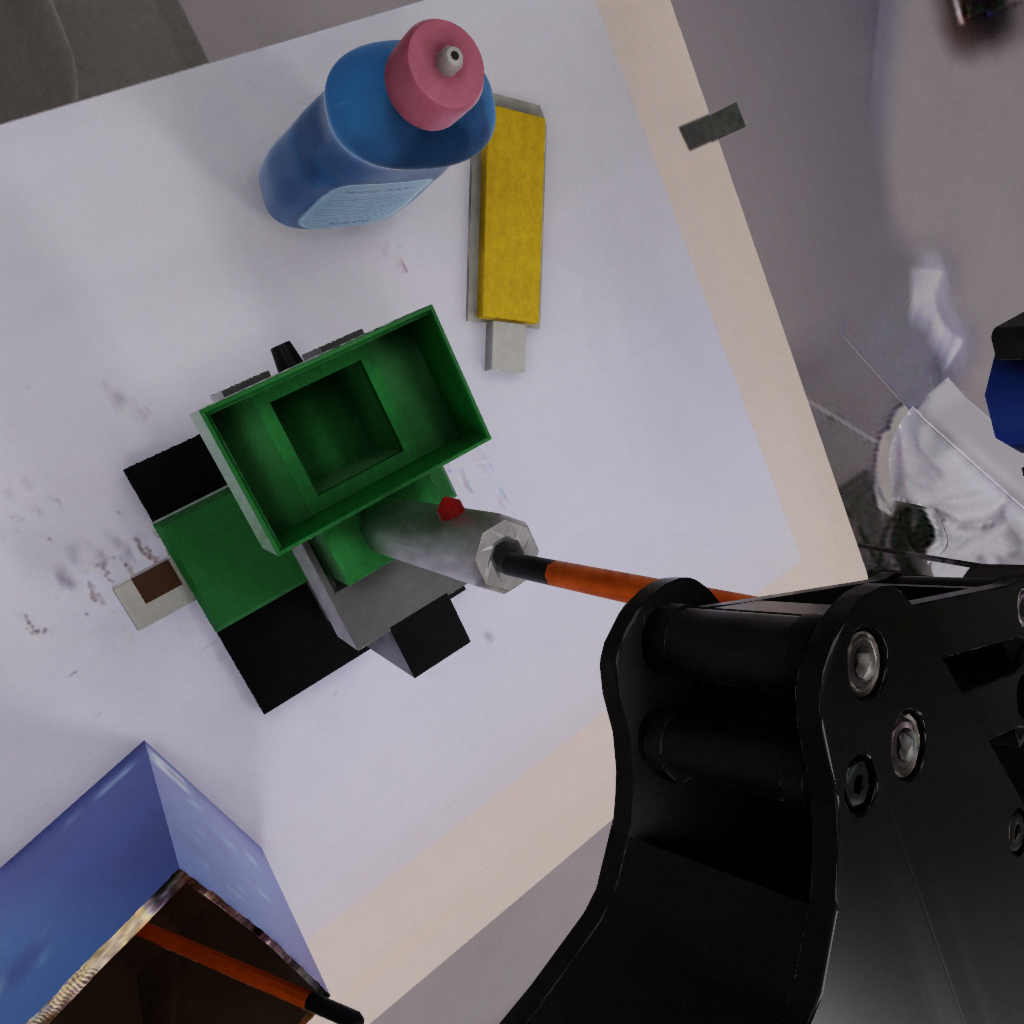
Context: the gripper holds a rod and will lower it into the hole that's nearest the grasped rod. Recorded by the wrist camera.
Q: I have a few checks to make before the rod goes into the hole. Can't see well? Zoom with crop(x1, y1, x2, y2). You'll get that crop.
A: crop(470, 510, 570, 610)
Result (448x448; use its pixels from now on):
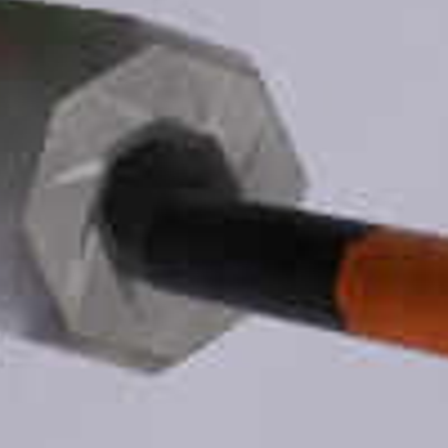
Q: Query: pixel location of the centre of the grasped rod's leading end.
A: (165, 239)
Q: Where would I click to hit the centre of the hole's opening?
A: (168, 203)
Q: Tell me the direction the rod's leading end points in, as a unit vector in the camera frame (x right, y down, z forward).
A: [-0.50, -0.05, 0.87]
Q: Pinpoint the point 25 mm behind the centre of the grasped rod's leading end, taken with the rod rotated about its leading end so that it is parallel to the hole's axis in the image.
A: (351, 288)
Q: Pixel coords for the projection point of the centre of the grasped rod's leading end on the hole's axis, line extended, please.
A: (207, 212)
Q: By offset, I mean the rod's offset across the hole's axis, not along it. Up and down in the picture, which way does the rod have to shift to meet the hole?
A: Up
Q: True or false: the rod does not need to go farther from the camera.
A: False
